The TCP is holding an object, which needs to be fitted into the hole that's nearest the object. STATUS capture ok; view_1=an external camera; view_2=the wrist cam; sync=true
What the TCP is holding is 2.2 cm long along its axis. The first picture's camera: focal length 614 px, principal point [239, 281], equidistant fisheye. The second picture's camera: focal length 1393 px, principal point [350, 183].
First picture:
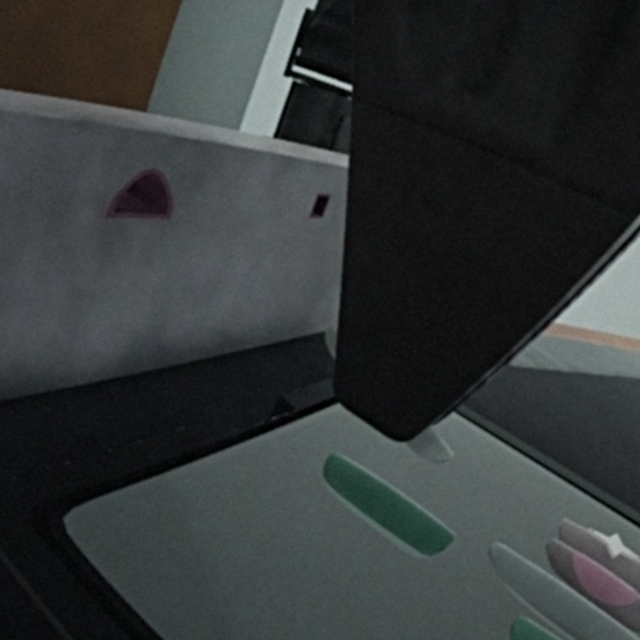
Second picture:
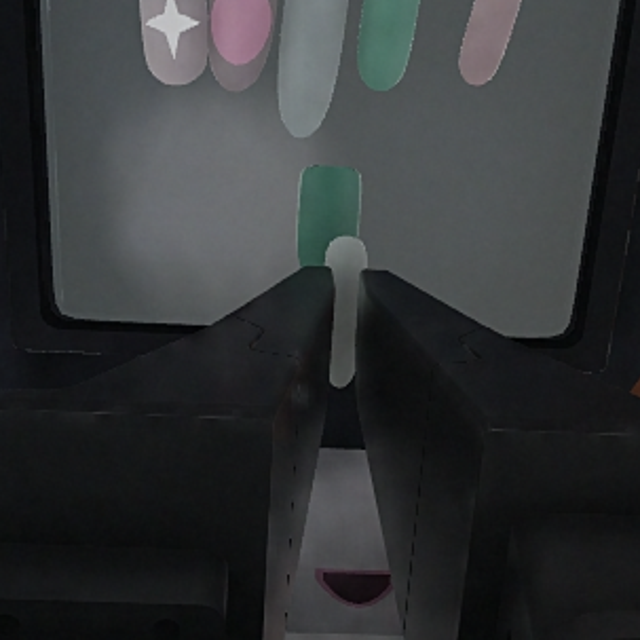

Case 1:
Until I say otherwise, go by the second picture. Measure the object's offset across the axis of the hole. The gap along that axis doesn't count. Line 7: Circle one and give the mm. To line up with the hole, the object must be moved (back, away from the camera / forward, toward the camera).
Forward, toward the camera, 4.7 mm
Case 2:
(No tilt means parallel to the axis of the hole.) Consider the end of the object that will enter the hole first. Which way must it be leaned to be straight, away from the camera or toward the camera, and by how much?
Away from the camera, 16°
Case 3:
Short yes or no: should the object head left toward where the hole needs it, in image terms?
No
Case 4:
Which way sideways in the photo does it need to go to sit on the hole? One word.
right
